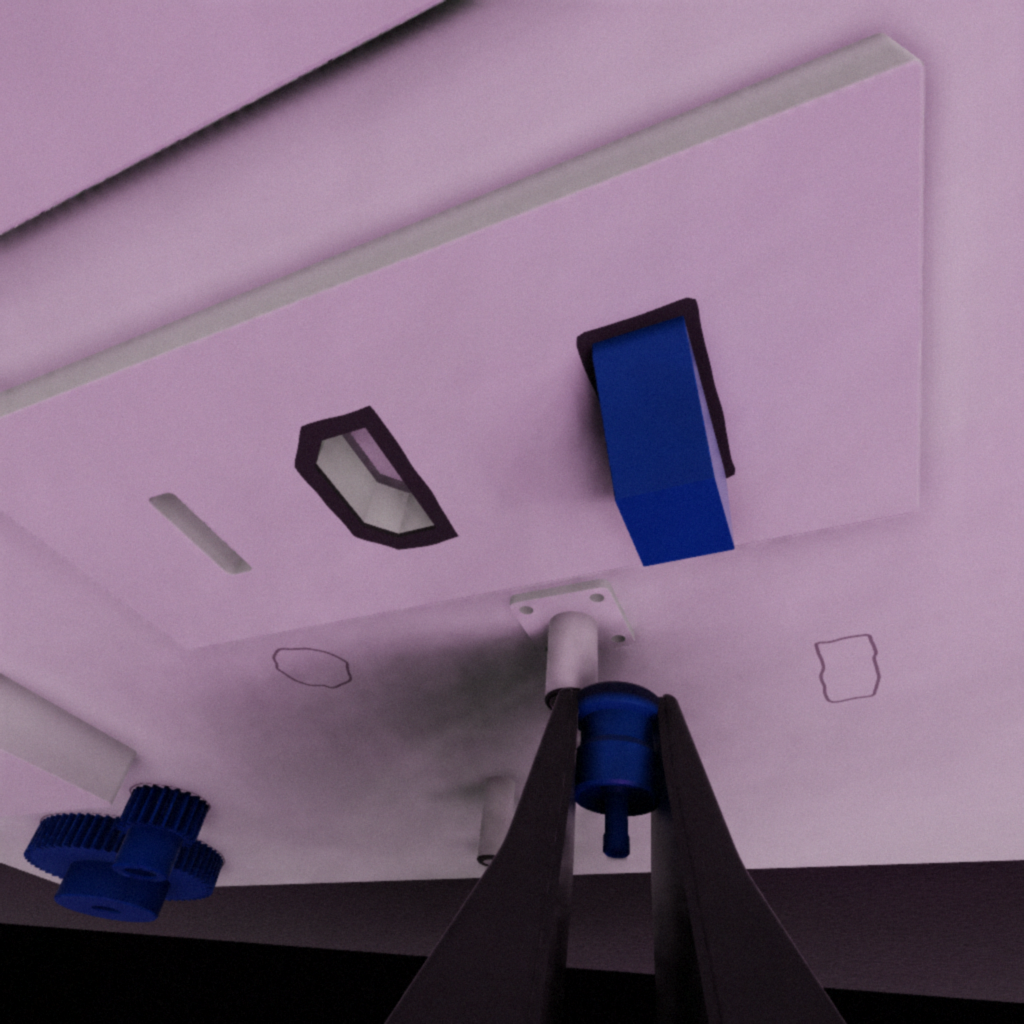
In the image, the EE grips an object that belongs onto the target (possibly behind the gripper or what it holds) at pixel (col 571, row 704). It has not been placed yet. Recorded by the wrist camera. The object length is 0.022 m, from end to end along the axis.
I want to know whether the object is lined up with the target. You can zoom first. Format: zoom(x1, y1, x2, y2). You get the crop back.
zoom(510, 630, 790, 910)
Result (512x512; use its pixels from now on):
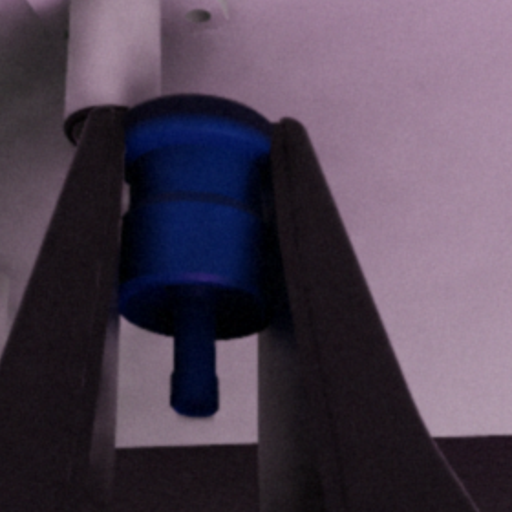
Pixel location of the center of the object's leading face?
[195, 132]
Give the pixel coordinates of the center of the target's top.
[112, 135]
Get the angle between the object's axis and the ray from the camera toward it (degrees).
62°
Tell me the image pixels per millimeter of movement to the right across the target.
11.7
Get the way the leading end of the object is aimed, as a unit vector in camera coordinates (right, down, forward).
[0.11, -0.72, 0.68]
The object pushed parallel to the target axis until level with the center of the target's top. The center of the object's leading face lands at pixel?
[195, 127]
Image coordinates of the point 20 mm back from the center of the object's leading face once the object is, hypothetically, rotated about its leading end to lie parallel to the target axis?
[202, 387]
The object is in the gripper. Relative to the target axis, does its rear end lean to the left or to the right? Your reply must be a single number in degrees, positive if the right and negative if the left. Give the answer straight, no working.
-2
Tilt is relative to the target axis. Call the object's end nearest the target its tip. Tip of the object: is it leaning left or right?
Right.
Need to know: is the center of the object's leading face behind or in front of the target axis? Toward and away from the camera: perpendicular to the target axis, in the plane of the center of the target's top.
In front
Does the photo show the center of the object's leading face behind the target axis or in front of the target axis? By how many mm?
In front, 1.9 mm
